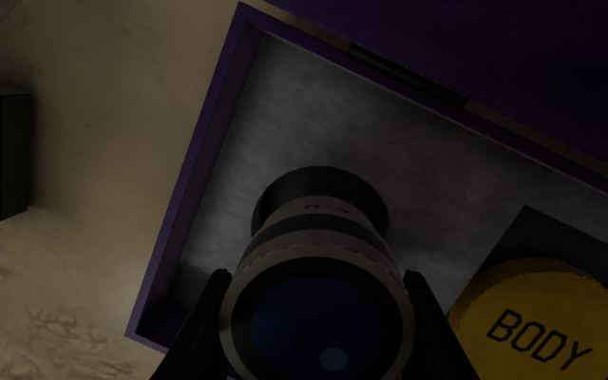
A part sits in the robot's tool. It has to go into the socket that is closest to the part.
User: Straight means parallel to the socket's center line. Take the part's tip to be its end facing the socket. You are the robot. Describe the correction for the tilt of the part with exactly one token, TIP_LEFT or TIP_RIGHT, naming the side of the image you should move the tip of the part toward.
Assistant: TIP_RIGHT

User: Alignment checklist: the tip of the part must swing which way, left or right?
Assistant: right

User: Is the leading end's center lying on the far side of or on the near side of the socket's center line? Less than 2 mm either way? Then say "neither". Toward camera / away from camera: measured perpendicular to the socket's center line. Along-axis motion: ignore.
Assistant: far side

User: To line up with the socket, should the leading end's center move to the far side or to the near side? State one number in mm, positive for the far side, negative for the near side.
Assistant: -5.7
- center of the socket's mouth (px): (319, 234)
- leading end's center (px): (317, 253)
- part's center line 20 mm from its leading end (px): (317, 280)
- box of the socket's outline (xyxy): [251, 166, 392, 296]
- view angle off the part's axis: 27.9°
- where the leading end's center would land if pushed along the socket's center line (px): (318, 247)
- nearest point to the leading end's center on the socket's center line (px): (319, 240)
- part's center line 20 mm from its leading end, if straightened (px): (313, 280)
